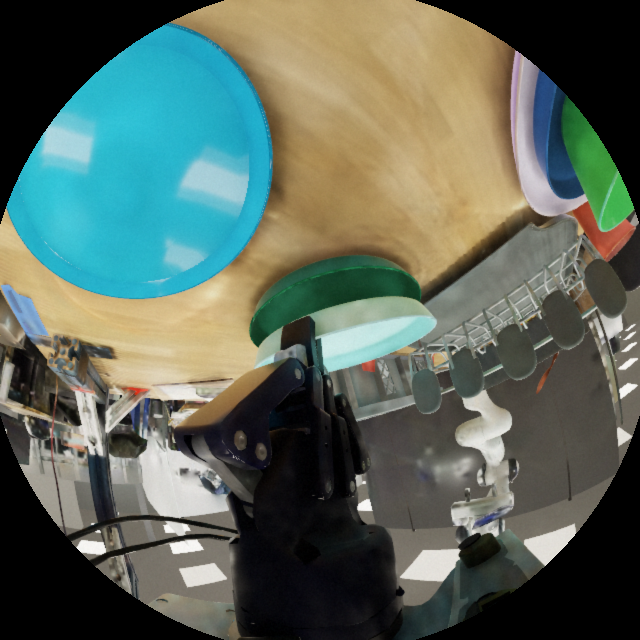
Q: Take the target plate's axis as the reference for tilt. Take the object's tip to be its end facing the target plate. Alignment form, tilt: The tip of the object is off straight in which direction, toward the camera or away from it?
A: The tip is off straight by 7° toward the camera.
